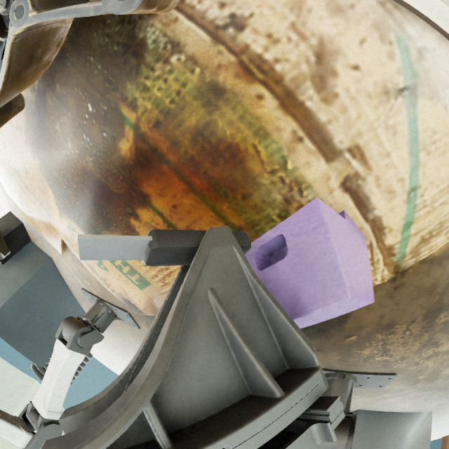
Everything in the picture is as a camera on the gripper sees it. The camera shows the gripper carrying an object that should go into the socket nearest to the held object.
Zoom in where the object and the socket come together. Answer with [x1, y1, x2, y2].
[60, 60, 310, 310]
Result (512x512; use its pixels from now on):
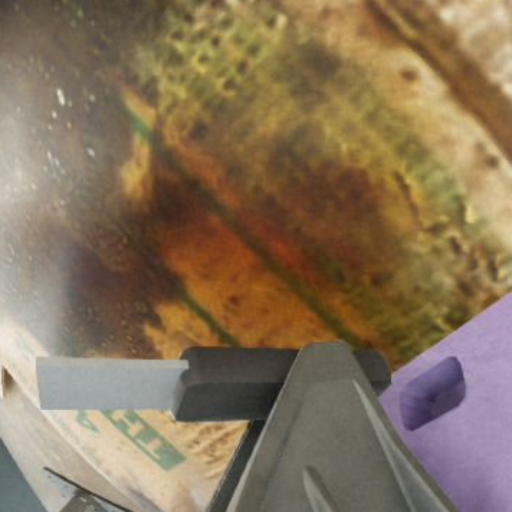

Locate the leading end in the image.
(375, 383)

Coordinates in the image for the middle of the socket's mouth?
(430, 394)

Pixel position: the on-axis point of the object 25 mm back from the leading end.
(296, 385)

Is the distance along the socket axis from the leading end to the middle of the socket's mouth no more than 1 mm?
No

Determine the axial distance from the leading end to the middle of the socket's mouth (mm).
13

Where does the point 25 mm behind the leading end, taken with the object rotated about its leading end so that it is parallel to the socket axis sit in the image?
(299, 356)

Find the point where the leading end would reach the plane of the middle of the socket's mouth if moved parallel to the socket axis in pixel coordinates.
(407, 394)

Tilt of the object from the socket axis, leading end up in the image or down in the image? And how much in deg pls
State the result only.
16 degrees up

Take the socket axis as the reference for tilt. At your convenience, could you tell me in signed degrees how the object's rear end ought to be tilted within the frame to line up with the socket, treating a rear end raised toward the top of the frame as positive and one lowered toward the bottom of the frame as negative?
+16°

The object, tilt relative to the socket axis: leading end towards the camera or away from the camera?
Away

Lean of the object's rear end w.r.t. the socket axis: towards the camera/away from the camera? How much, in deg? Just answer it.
3 degrees towards

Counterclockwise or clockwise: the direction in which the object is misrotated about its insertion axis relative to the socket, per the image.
counterclockwise

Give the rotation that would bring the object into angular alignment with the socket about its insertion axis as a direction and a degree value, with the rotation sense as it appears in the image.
clockwise 4 deg

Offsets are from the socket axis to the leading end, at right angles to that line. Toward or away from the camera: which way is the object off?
Away from the camera

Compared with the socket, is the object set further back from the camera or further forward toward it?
Further back

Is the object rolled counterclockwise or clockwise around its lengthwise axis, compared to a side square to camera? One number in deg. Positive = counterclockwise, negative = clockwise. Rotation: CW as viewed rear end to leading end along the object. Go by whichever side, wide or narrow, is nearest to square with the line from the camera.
30
